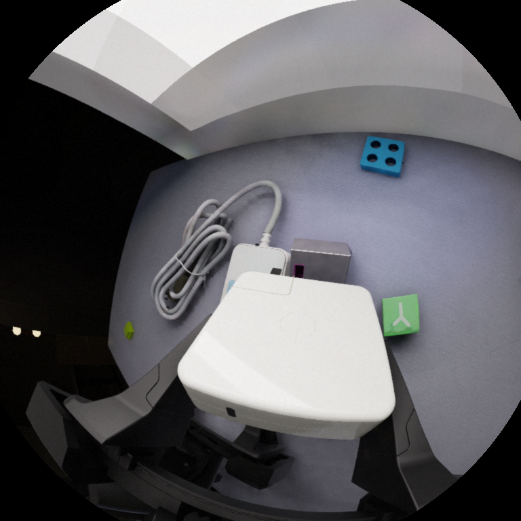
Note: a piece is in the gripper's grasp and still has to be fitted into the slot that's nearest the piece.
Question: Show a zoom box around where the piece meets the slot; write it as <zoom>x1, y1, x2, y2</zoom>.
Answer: <zoom>230, 200, 380, 350</zoom>
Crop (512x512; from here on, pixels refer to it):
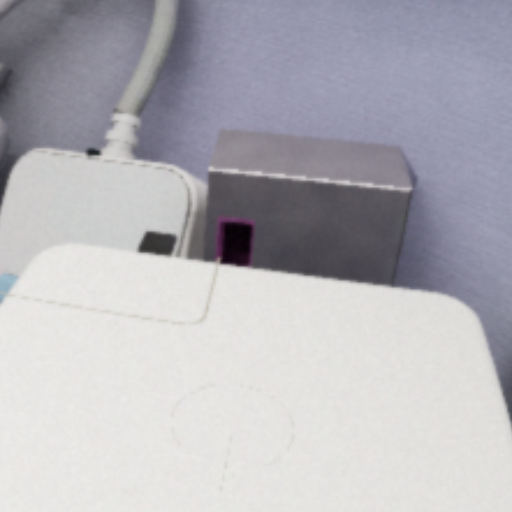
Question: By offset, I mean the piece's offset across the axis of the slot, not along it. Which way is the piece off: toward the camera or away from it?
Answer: Toward the camera, 6 mm.
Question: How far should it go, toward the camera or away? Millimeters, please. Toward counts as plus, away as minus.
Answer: -6 mm
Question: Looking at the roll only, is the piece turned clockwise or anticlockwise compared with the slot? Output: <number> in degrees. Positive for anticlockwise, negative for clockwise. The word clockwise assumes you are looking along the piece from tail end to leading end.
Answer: -2
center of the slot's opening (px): (233, 252)
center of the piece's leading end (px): (159, 263)
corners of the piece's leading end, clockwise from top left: (145, 229), (178, 233), (173, 296), (142, 292)
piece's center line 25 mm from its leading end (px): (130, 340)
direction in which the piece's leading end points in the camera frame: [0.26, -0.43, 0.87]
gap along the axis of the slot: 21 mm
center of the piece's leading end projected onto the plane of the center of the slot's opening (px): (179, 213)
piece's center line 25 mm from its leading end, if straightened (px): (129, 342)
